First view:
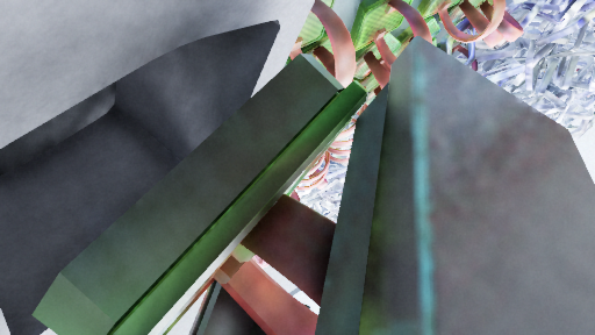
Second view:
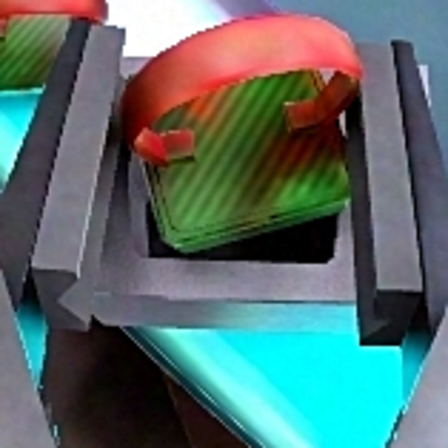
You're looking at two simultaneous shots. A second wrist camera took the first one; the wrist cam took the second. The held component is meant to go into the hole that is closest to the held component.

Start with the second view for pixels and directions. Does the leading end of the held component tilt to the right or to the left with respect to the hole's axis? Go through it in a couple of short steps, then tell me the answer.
Leading end at [239, 150]
30 mm back along its center line: [243, 91]
If it were straight, that would be at [233, 94]
The difference has a component of 10.7 px to the right
At about 5.08 px/mm, that's 10.7 / 5.08 = 2.1 mm
Its rear end leans asin(2.1 / 30) = 4° that way, so its leading end points to the left
=> Left
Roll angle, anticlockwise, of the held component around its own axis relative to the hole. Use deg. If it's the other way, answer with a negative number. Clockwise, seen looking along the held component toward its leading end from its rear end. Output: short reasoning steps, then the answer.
Across its leading end, its midline runs from [143, 174] to [331, 127]
Matched to the hole, that would run from [141, 145] to [336, 156]
So it's rolled about 19° anticlockwise
=> 19
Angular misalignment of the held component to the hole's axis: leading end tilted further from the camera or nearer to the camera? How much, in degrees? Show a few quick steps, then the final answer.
If it were straight, the held component would be seen about 22° from end-on
It's seen about 23° from end-on
Its rear end leans 23 - 22 = 1° further from the camera, so its leading end points nearer to the camera
=> Nearer, 1°
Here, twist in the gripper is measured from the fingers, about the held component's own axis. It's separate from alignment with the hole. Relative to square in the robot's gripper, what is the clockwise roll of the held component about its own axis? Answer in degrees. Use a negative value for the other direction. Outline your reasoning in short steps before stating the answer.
Across its leading end, its midline runs from [143, 174] to [331, 127]
Square in the fingers, that would run from [141, 144] to [336, 156]
So it's rolled about 19° anticlockwise
=> -19
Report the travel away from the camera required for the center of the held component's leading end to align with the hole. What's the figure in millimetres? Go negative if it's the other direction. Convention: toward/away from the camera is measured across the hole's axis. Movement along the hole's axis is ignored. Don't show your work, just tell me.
-3.1
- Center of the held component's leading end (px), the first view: [191, 202]
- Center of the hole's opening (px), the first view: [148, 188]
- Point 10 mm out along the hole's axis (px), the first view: [199, 233]
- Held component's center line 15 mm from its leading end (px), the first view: [267, 269]
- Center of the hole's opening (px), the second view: [237, 172]
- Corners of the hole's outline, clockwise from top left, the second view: [137, 86], [346, 92], [346, 264], [121, 256]
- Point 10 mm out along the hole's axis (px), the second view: [235, 156]
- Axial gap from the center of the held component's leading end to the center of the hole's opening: 5.6 mm
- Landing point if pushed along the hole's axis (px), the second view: [240, 159]
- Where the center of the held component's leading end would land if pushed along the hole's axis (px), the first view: [164, 178]
